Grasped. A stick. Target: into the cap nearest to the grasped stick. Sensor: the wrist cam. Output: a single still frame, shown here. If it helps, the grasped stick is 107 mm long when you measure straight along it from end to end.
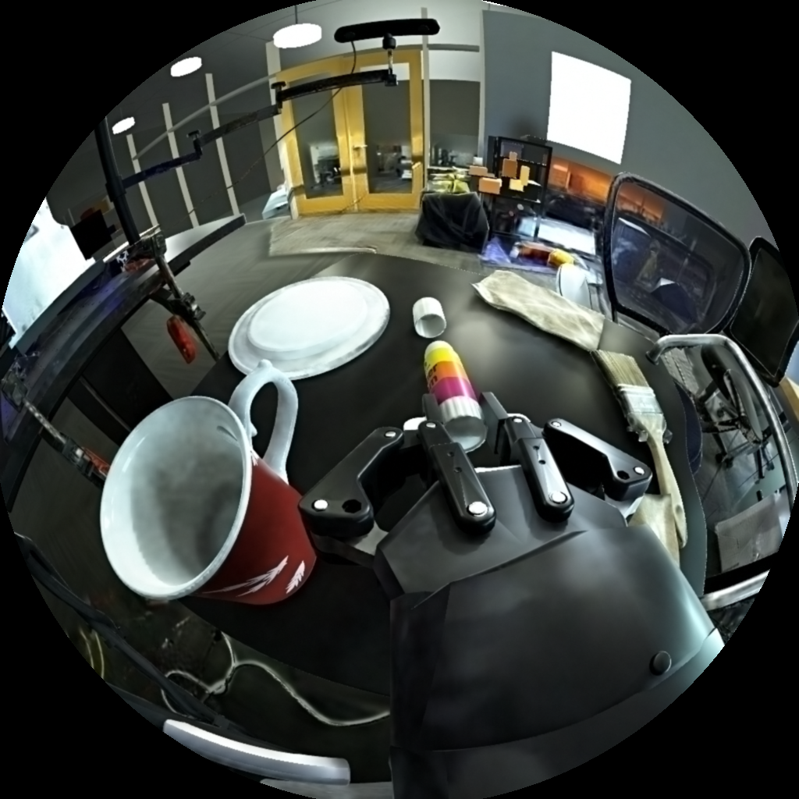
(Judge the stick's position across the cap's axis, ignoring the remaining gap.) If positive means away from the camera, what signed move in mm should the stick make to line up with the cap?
-3 mm
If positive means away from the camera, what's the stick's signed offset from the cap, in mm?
+3 mm
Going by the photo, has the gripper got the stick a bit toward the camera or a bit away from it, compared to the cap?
A bit away from the camera, 3 mm.
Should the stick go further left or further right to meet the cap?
left
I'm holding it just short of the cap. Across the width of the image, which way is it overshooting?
To the right.
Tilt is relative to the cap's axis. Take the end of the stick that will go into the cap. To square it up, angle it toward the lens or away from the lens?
Toward the lens
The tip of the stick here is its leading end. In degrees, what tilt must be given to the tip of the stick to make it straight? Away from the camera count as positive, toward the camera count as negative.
-17°
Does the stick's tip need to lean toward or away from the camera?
It needs to lean toward the camera.
